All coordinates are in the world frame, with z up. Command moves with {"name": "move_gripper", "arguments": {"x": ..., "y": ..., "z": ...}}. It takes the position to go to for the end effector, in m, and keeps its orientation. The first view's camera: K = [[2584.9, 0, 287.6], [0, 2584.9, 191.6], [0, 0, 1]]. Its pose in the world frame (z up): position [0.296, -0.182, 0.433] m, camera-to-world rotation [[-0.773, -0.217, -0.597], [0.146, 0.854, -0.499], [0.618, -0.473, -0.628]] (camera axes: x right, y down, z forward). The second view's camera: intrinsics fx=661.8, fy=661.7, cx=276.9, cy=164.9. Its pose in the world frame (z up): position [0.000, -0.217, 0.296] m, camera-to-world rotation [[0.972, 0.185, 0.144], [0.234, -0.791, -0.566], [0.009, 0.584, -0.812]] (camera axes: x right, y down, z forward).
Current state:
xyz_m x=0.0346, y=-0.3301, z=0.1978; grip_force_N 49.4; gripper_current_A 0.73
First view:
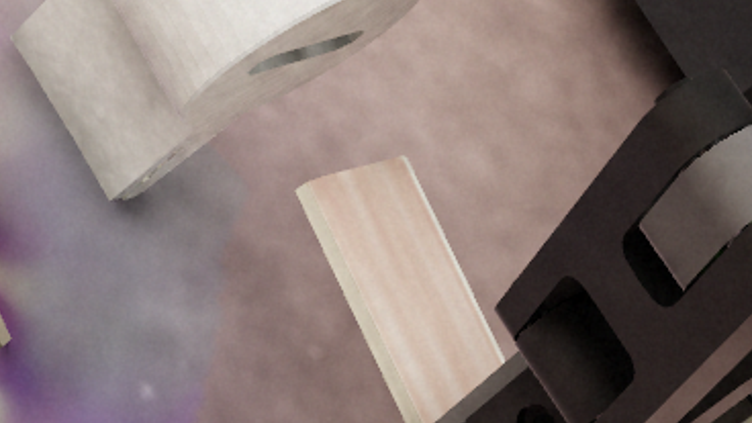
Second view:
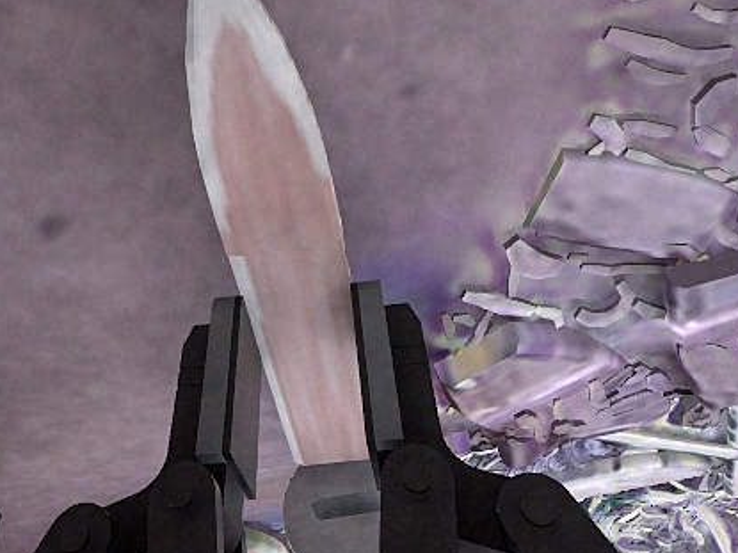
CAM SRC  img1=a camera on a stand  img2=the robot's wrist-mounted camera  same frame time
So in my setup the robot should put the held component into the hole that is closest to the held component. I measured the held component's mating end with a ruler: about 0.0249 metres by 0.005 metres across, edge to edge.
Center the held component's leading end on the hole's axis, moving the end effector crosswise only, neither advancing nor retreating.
{"name": "move_gripper", "arguments": {"x": 0.0349, "y": -0.3299, "z": 0.2022}}
